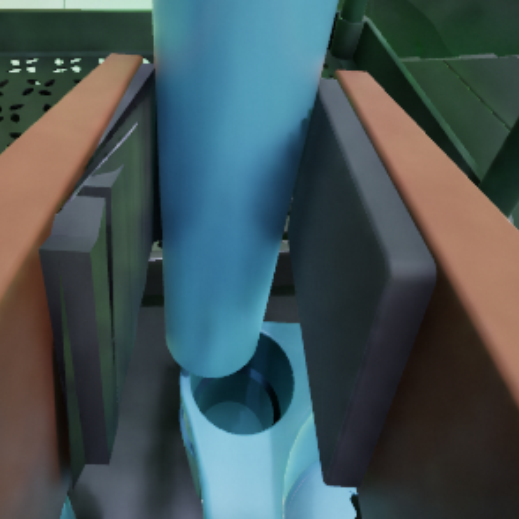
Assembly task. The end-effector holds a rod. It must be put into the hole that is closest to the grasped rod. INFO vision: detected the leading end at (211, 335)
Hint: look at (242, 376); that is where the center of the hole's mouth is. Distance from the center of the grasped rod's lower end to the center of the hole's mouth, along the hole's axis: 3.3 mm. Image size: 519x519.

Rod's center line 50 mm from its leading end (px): (232, 119)
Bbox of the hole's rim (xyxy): [190, 326, 293, 434]
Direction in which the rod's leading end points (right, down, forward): [-0.07, 0.79, 0.60]
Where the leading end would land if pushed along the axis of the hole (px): (211, 343)
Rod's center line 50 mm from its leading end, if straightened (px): (226, 138)
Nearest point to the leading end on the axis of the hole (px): (243, 368)
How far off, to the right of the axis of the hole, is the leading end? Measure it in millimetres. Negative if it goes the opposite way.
-7
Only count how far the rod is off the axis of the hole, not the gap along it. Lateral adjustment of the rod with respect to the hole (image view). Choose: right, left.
Right
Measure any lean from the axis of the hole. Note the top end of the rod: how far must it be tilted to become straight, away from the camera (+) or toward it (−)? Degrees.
-4.6°
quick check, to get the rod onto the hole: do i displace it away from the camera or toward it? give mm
toward the camera, 5 mm
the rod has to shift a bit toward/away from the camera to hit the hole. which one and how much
toward, 5 mm
